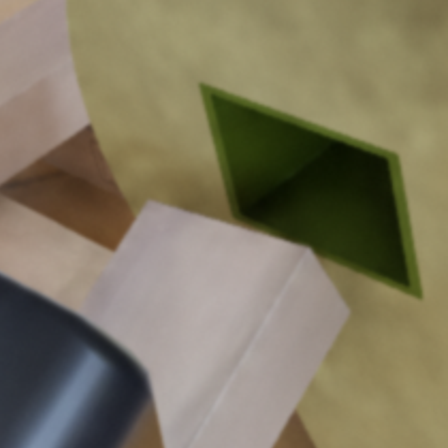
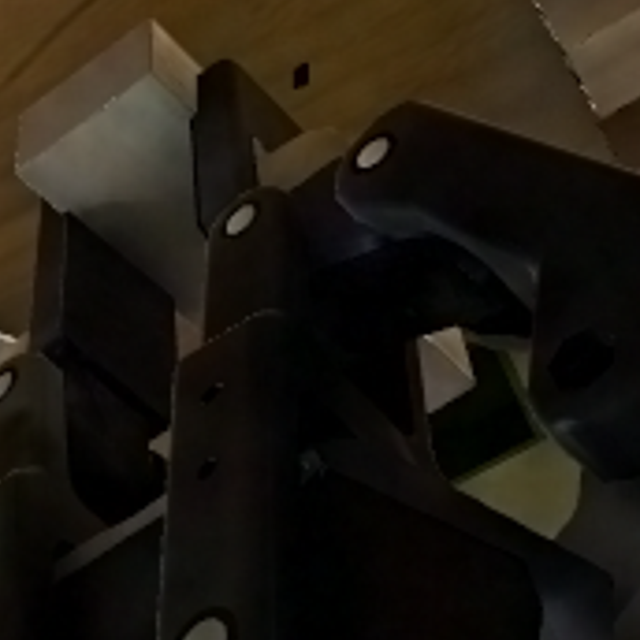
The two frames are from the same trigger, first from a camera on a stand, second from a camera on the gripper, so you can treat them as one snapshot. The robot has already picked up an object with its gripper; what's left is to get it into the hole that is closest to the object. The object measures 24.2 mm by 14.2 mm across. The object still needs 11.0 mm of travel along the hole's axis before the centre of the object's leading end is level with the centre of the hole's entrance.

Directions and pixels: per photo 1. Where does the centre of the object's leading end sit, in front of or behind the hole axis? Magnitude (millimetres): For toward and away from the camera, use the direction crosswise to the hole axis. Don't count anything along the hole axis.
Behind, 1.8 mm
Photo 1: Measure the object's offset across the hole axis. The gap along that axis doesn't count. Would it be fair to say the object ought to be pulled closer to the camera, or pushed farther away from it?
pulled
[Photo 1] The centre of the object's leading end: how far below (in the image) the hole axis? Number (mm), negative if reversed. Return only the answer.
+1.8
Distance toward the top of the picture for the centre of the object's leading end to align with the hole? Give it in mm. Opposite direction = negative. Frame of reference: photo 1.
+1.8
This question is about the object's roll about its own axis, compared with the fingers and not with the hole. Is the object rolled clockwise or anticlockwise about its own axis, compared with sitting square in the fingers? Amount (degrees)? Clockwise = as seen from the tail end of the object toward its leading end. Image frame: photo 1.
Clockwise, 2 degrees
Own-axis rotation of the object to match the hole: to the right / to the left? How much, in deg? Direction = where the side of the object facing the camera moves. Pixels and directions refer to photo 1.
Left, 2 degrees
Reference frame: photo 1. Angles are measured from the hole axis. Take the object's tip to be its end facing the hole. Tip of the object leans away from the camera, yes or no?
No
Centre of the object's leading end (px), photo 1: (249, 254)
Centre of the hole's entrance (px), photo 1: (308, 188)
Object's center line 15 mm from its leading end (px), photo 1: (185, 357)
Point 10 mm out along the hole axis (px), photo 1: (251, 233)
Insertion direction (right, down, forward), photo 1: [0.72, -0.55, 0.42]
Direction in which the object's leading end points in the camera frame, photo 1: [0.51, -0.81, 0.28]
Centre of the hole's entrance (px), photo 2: (435, 427)
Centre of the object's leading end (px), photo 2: (405, 392)
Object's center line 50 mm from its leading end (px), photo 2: (206, 207)
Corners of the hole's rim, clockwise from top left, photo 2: (341, 418), (489, 338), (535, 436), (379, 518)
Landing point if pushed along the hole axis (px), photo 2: (430, 413)
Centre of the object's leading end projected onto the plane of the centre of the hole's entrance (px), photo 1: (311, 205)
